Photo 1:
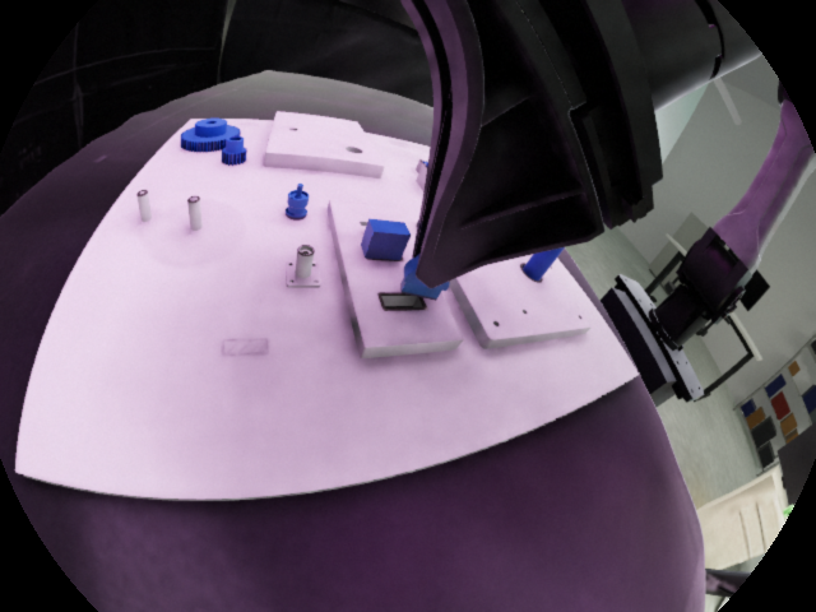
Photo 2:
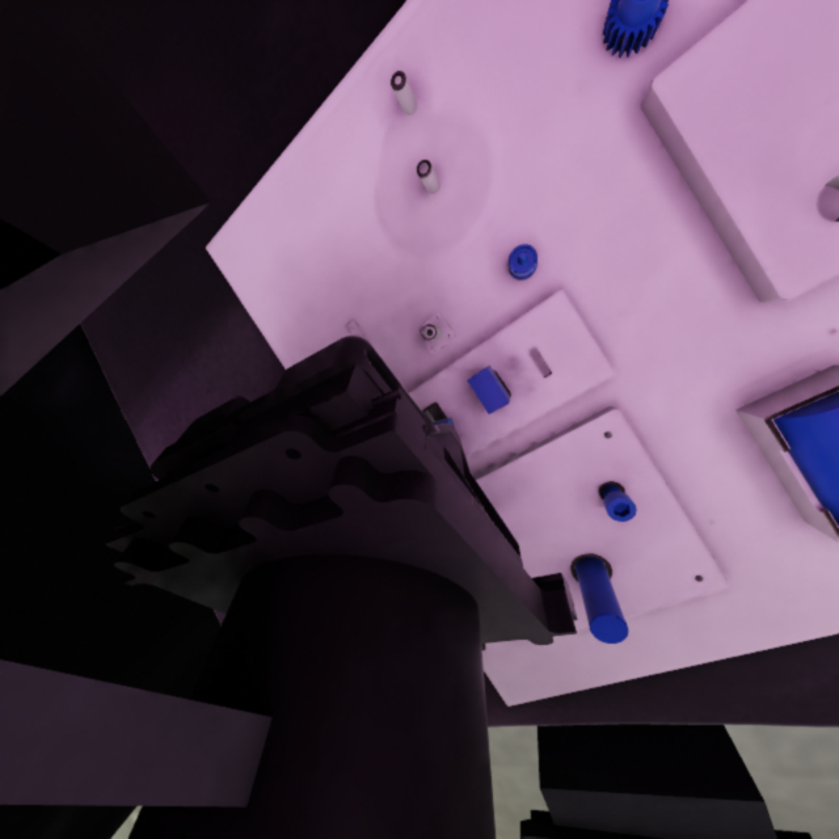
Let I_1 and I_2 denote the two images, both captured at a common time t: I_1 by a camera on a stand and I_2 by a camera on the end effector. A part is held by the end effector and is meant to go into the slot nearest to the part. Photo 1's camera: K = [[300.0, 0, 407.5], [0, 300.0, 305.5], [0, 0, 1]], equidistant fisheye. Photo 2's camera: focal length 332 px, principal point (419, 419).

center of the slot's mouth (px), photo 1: (402, 301)
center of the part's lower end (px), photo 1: (418, 292)
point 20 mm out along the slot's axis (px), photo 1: (417, 271)
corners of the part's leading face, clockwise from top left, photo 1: (400, 283), (434, 291), (436, 300), (400, 293)
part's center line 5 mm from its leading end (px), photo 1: (422, 285)
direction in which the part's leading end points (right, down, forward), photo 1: [-0.33, 0.64, 0.69]
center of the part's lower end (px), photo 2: (450, 433)
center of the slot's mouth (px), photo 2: (439, 423)
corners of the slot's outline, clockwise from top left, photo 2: (424, 412), (435, 404), (454, 434), (442, 441)
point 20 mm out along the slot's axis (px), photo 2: (430, 431)
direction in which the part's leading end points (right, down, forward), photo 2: [0.30, -0.22, 0.93]
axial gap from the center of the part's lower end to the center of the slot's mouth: 3.0 mm
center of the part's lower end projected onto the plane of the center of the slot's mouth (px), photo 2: (451, 432)
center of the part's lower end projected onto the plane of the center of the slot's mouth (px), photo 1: (416, 296)
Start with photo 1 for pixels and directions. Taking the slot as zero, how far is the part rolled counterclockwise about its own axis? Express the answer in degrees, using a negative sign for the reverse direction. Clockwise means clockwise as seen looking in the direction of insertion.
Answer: -15
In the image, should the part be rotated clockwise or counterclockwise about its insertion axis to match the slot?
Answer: counterclockwise
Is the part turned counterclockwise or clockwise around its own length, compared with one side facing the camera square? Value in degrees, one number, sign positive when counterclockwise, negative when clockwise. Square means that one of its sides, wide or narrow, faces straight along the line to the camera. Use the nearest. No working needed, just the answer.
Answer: 23
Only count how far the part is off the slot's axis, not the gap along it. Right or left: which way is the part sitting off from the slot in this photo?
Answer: right
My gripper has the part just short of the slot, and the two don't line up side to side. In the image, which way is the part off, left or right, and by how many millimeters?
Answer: Right, 4.8 mm
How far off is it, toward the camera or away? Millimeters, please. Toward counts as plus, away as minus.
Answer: -7.9 mm
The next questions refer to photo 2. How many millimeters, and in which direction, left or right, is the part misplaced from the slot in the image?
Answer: 7.7 mm, right
